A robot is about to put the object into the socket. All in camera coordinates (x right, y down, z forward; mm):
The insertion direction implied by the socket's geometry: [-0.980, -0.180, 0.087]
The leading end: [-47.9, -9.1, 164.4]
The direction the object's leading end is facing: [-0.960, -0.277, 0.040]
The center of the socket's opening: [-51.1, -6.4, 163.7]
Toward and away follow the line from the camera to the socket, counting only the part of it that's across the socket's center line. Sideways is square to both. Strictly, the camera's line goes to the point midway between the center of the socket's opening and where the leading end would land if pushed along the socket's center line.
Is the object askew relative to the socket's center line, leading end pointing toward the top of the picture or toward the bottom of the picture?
Up
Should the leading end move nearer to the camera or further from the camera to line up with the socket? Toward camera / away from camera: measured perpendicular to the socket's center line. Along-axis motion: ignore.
Nearer
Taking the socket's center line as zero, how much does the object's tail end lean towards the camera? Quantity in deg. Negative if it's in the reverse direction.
-2.7
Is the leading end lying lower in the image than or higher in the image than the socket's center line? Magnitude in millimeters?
3.2 mm higher
